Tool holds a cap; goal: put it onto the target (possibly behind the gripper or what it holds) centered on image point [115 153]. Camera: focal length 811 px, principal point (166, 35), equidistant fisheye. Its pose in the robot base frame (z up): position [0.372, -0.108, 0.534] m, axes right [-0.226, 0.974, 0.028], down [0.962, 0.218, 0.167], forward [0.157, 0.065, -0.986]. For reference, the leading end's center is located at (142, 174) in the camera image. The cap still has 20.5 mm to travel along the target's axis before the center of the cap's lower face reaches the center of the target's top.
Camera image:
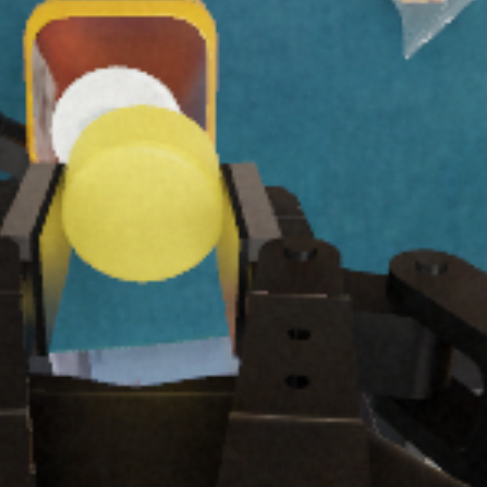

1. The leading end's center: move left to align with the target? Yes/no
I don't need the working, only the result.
Yes

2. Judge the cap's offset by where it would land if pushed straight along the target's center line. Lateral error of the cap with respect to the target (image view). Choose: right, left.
Right

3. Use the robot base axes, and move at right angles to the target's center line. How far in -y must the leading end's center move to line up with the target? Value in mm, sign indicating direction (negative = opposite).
5.6
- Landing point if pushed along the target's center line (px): (142, 144)

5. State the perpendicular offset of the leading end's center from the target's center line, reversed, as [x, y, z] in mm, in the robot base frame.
[3.6, -5.6, 0.0]

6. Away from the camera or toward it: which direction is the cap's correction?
Away from the camera.

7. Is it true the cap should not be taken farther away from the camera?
No
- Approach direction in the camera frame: [-0.03, -0.17, 0.99]

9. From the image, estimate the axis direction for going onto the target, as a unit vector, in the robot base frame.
[0.00, 0.00, -1.00]

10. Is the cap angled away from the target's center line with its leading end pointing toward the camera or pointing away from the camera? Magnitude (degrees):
9.1° toward
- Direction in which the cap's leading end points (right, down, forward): [-0.03, -0.32, 0.95]
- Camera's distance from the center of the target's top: 18.5 cm
